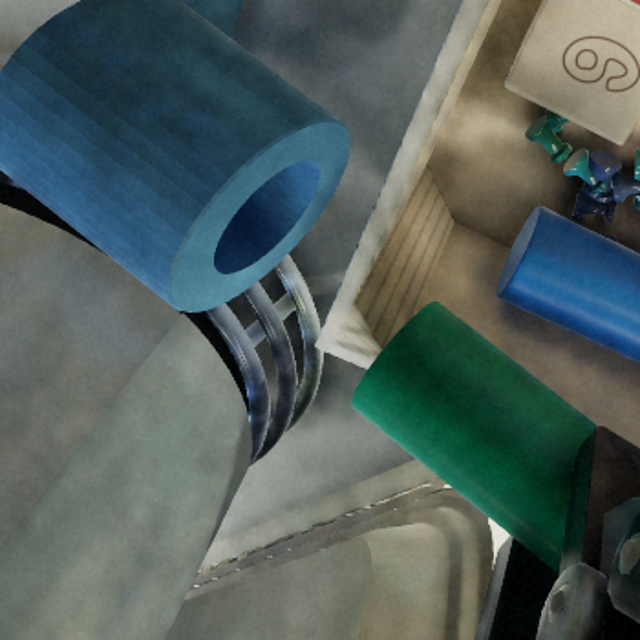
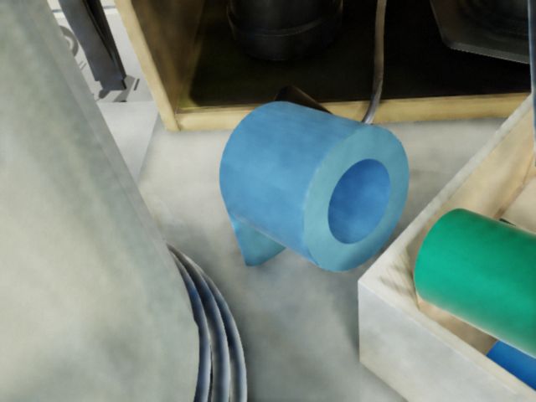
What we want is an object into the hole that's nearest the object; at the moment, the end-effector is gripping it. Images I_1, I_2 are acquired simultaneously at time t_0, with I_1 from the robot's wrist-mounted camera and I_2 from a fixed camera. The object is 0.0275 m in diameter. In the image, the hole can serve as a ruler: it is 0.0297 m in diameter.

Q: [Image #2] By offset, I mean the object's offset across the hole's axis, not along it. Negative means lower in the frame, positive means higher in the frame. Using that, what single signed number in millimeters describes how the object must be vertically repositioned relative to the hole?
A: +4 mm
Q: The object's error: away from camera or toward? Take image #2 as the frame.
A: Toward the camera.
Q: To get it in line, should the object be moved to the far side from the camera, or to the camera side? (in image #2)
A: To the far side from the camera, 5 mm.
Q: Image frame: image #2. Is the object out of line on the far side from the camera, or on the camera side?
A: On the camera side, 5 mm.
